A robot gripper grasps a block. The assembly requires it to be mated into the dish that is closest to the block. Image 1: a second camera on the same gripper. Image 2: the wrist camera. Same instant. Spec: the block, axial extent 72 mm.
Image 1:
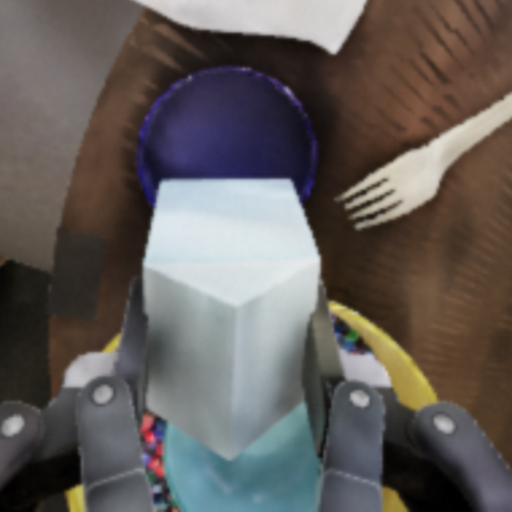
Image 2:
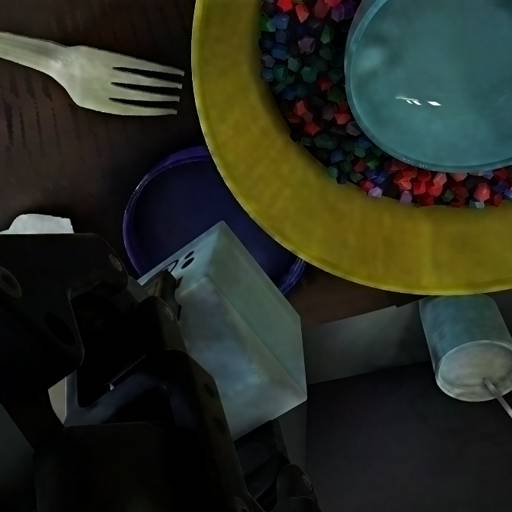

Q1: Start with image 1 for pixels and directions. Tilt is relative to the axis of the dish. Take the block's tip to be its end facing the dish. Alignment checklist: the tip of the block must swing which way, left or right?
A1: right
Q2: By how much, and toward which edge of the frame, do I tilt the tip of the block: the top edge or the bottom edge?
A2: 11° toward the bottom edge
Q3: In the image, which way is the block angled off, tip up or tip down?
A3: Tip up
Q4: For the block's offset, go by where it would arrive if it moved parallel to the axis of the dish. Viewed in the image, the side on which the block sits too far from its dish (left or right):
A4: Right
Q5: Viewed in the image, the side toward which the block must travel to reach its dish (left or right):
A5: Left
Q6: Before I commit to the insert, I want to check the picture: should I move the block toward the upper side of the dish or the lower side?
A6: Move it toward the upper side in the picture.
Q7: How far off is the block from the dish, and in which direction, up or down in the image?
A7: 16.8 mm down
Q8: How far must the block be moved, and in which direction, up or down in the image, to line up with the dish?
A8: 16.8 mm up
